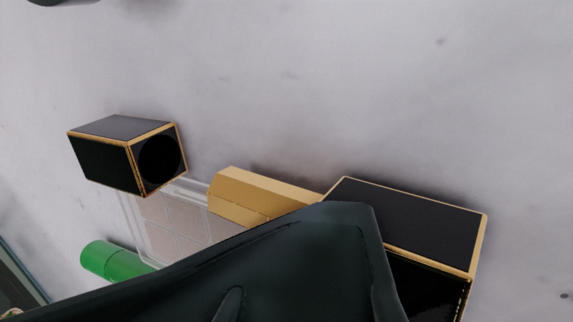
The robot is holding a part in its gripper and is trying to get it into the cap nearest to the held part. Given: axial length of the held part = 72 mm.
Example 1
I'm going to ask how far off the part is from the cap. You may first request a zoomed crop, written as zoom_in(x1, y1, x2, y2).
zoom_in(100, 70, 320, 290)
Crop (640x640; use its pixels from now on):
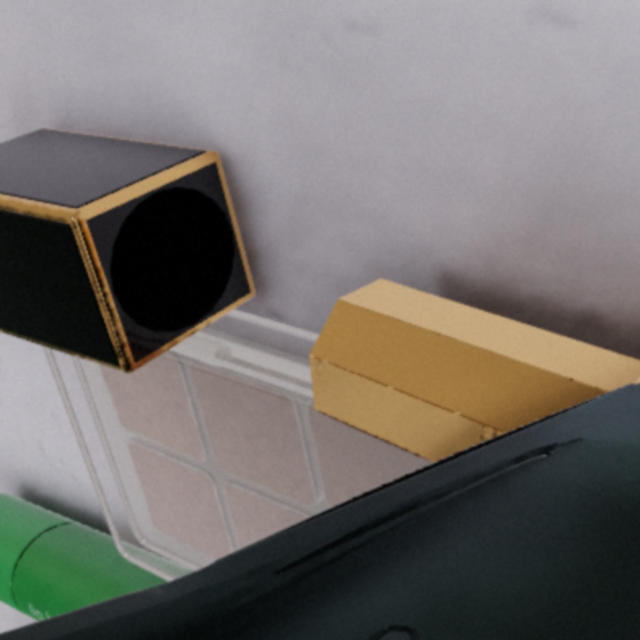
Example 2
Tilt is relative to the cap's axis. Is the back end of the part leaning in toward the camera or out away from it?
toward
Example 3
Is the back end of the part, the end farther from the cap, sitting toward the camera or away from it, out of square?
Toward the camera
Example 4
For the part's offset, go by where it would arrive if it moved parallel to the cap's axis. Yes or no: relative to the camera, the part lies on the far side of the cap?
Yes
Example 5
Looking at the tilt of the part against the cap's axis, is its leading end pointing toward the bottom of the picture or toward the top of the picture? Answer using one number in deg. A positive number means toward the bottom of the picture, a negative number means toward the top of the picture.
-5
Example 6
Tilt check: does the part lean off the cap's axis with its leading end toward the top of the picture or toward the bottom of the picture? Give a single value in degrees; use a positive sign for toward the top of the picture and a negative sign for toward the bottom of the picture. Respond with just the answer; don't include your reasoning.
5
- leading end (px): (365, 352)
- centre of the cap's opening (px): (176, 260)
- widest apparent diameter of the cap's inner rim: 147 px
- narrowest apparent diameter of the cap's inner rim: 120 px
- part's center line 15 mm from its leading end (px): (469, 392)
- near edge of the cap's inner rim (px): (113, 243)
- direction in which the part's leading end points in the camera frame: [-0.82, -0.23, 0.52]
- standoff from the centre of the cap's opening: 31.1 mm
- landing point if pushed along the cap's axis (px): (181, 305)
